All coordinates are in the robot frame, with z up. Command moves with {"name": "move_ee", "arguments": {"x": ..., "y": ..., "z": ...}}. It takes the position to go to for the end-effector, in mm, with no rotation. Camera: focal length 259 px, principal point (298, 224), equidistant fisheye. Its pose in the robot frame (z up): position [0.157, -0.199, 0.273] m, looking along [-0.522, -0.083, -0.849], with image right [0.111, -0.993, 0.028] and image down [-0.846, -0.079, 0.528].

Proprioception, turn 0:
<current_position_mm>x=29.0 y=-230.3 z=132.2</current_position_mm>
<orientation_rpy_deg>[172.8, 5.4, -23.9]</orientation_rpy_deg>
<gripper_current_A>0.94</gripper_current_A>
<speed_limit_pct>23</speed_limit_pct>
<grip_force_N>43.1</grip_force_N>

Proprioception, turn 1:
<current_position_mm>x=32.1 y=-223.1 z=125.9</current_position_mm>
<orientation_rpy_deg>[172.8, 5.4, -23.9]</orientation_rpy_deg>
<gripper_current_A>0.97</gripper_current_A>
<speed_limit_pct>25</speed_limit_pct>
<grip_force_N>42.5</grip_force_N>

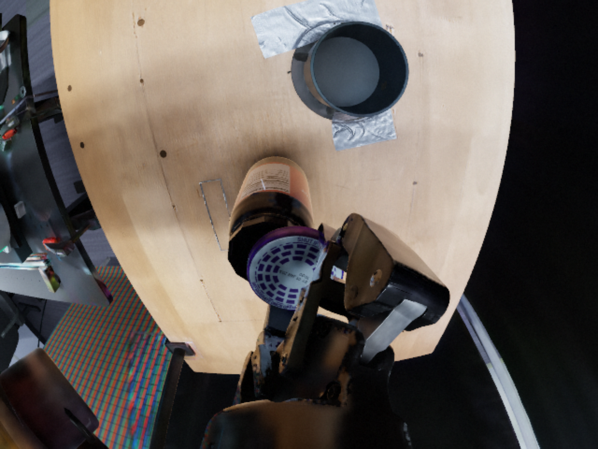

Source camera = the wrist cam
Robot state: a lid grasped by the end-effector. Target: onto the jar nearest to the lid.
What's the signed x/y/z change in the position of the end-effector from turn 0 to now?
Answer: x=3.1 y=7.2 z=-6.3
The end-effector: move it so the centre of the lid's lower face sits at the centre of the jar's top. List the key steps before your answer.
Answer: Now at x=32.1 y=-223.1 z=125.9
Move by x=2.0 y=19.1 z=-6.6
x: 32.1 + 2.0 = 34.1
y: -223.1 + 19.1 = -204.0
z: 125.9 - 6.6 = 119.3
Answer: {"name": "move_ee", "arguments": {"x": 34.1, "y": -204.0, "z": 119.3}}
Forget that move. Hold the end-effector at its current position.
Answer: {"name": "move_ee", "arguments": {"x": 32.1, "y": -223.1, "z": 125.9}}
